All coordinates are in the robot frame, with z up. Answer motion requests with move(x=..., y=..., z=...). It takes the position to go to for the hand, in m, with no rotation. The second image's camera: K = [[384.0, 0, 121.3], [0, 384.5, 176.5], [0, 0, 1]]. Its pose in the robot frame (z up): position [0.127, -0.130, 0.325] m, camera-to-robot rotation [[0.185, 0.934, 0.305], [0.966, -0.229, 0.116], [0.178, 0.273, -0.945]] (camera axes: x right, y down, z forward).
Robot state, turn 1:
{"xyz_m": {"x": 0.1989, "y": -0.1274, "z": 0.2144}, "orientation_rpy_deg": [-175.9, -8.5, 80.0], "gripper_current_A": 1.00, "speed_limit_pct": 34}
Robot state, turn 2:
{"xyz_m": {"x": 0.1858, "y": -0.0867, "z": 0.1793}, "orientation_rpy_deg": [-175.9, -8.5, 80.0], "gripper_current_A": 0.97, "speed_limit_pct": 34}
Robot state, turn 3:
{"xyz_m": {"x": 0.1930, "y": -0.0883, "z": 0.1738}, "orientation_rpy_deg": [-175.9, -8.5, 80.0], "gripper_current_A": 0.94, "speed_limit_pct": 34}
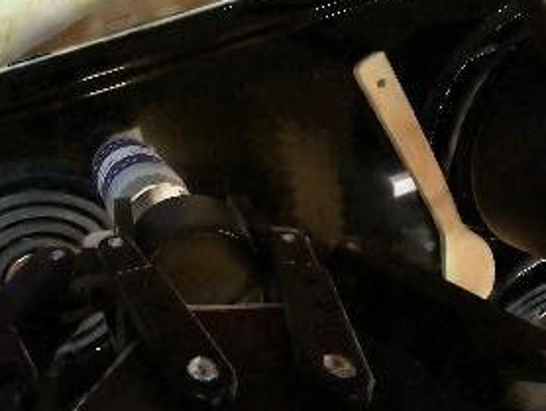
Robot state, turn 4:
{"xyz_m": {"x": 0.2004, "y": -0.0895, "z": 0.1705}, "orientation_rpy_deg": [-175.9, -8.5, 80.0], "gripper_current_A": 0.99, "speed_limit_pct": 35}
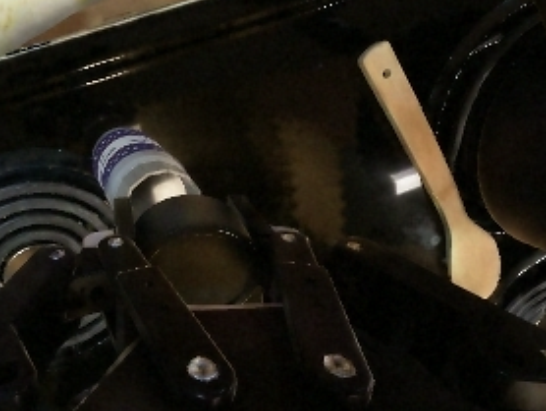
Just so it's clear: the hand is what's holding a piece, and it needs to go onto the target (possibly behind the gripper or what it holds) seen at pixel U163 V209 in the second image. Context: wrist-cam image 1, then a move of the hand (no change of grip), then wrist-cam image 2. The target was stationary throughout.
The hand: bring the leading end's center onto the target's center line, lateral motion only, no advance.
move(x=0.1985, y=-0.0896, z=0.1705)

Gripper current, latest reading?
0.99 A

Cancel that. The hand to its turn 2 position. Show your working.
Now at {"x": 0.2004, "y": -0.0895, "z": 0.1705}
Move by {"x": -0.0146, "y": 0.0028, "z": 0.0088}
x: 0.2004 - 0.0146 = 0.1858
y: -0.0895 + 0.0028 = -0.0867
z: 0.1705 + 0.0088 = 0.1793
So: move(x=0.1858, y=-0.0867, z=0.1793)

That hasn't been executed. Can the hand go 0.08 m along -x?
move(x=0.1204, y=-0.0895, z=0.1705)
